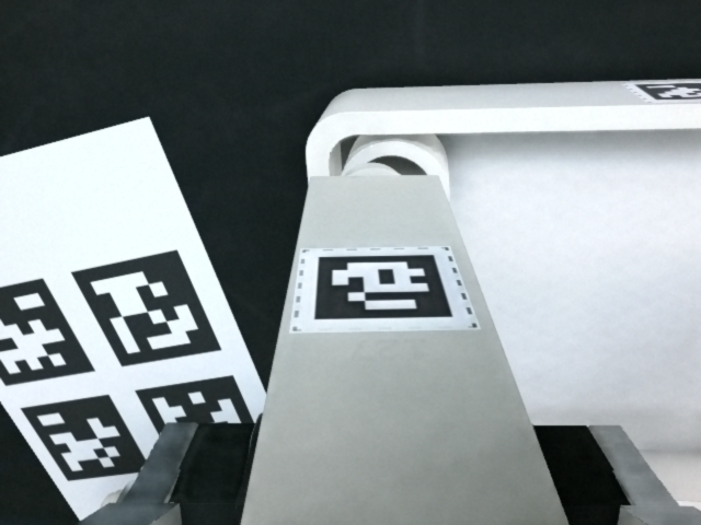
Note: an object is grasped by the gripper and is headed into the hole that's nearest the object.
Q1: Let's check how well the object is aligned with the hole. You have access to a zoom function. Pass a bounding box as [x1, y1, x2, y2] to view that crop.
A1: [230, 80, 530, 380]
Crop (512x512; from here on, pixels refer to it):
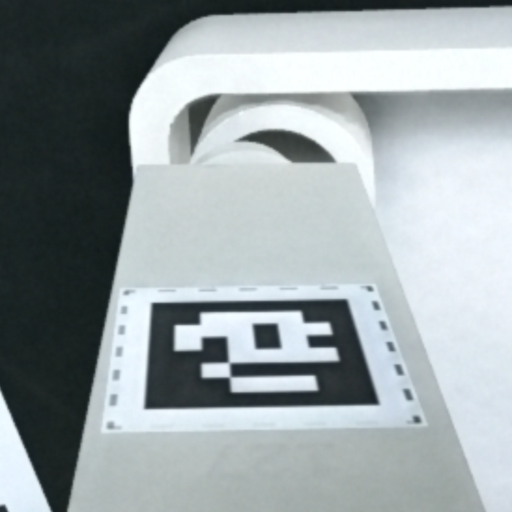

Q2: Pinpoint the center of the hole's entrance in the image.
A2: [275, 198]

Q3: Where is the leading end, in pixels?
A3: [241, 197]

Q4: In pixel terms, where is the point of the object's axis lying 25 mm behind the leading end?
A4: [245, 260]

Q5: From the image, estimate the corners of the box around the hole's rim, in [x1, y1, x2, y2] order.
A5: [205, 129, 347, 261]

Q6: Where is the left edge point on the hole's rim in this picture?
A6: [205, 184]

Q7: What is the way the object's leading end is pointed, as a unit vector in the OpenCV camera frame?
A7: [0.01, -0.46, 0.89]

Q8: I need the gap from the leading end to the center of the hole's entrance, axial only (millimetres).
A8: 6.1

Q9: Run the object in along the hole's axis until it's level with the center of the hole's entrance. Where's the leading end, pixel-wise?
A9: [244, 184]

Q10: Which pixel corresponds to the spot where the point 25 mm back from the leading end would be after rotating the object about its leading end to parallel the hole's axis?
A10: [226, 261]

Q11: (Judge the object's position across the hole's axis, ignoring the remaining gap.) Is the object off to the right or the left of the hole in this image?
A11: The left

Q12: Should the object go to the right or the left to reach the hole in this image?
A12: The right

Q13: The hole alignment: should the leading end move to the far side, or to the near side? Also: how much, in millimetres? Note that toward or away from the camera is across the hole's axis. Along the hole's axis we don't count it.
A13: 1.4 mm to the far side

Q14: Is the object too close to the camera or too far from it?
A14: Too close

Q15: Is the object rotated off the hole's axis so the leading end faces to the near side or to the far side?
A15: Far side

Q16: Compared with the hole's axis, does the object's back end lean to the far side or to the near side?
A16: Near side

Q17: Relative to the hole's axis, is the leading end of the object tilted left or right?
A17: Left

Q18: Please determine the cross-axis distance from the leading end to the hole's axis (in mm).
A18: 5.8
